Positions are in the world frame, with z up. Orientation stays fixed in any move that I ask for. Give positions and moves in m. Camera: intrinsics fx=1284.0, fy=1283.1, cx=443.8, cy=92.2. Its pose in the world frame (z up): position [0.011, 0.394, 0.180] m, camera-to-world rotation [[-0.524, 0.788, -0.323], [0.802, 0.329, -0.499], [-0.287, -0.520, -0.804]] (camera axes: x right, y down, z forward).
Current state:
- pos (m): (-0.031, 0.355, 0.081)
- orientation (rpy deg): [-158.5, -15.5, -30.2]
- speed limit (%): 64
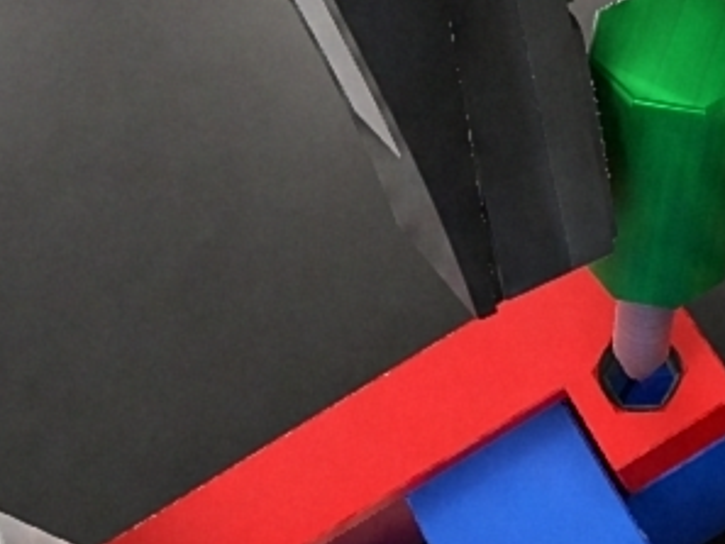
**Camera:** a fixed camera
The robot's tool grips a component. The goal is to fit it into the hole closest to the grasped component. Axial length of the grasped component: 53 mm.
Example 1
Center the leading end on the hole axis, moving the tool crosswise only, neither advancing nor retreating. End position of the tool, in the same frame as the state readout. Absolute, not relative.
(-0.031, 0.355, 0.081)
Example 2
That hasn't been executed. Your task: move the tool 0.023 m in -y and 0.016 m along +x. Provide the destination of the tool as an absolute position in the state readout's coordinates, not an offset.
(-0.015, 0.332, 0.081)
